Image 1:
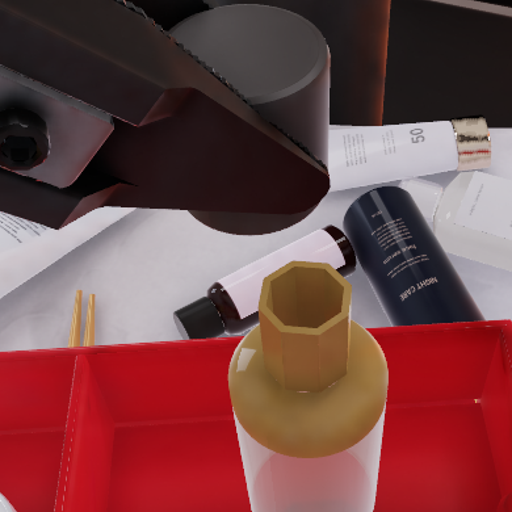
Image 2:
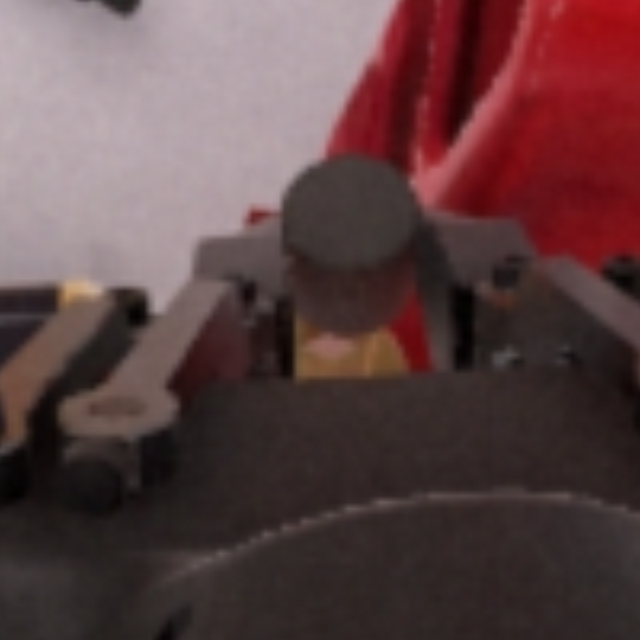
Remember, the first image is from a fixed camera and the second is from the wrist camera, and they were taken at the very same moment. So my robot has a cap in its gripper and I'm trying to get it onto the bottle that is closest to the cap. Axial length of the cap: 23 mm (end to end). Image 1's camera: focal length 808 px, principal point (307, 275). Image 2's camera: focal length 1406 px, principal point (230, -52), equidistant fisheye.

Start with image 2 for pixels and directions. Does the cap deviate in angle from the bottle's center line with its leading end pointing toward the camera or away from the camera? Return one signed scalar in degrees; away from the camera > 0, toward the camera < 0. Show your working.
If it were straight, the cap would be seen about 28° from end-on
It's seen about 29° from end-on
Its tail end leans 29 - 28 = 1° away from the camera, so its leading end points toward the camera
So: -1
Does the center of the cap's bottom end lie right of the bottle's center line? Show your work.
Leading end at (349, 281), bottle at (330, 325)
Gap along the axis ≈ 32.7 mm
Pushed straight on, it lands at (344, 361)
Its miss has a component of 15.3 px right
Scale that way ≈ 5.31 px/mm
Offset = 15.3 / 5.31 = 2.9 mm
So: yes
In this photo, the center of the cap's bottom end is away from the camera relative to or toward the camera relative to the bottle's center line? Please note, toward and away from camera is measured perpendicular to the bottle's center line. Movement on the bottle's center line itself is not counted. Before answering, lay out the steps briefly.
Image 2: leading end at (349, 281), bottle at (330, 325)
Image 1: leading end at (252, 183), bottle at (304, 296)
Let g be the gap along the axis, d the offset away from image 2's camera, and s the offset to the right in image 2
s ≈ 2.9 mm
In image 2 it looks 7.5 mm out along the axis: 0.44 g + 0.9 d - 0.01 s = 7.5
In image 1 it looks 16.7 mm out along the axis: 0.61 g + 0.11 d - 0.79 s = 16.7
Solving: g = 32.5 mm, d = -7.5 mm
So: toward
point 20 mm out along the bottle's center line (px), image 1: (301, 221)
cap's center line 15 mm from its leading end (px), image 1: (245, 100)
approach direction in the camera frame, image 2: [0.04, 0.66, 0.75]
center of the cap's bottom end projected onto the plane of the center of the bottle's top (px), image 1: (266, 315)
